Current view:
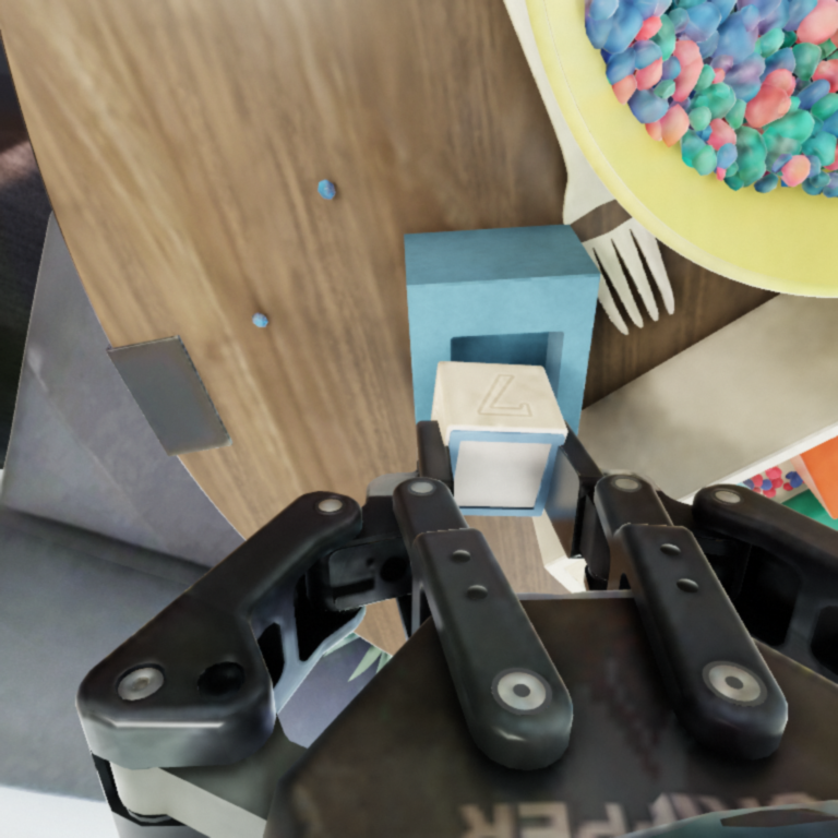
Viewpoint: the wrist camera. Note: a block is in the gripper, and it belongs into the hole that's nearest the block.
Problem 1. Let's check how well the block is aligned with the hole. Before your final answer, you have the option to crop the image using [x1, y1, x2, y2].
[380, 250, 670, 540]
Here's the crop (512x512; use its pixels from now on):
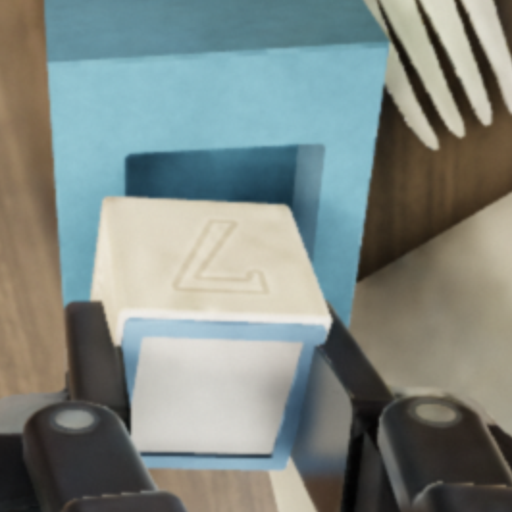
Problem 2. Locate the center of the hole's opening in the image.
[221, 232]
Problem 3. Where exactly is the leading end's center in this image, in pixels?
[182, 274]
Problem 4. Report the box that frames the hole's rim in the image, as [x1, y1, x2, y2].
[124, 141, 326, 312]
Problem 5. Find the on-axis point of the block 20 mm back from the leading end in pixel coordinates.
[201, 354]
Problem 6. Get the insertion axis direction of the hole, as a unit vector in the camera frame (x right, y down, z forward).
[-0.04, -0.61, 0.79]
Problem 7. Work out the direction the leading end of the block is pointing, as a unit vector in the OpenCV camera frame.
[-0.06, -0.62, 0.78]
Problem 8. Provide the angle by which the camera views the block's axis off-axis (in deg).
38.1 degrees
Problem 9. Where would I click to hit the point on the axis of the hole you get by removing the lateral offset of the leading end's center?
[233, 276]
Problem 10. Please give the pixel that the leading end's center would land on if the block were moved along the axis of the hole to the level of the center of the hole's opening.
[173, 230]
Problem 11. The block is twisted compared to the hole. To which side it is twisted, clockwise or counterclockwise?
Clockwise
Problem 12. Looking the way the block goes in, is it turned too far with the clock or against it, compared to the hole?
With it
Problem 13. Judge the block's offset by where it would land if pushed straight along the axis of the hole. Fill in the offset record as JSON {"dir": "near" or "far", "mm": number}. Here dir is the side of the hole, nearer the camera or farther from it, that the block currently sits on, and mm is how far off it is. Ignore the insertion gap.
{"dir": "near", "mm": 2.7}
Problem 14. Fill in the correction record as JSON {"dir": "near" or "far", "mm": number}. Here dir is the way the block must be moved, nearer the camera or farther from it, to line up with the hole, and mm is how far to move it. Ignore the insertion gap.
{"dir": "far", "mm": 2.7}
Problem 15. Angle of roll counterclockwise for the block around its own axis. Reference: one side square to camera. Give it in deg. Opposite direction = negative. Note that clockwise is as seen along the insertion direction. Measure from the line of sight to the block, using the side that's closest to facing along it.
-19.4
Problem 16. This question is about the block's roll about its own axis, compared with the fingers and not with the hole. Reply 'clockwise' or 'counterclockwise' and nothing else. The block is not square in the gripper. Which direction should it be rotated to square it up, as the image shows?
counterclockwise
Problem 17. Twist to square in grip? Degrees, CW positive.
-3.8°
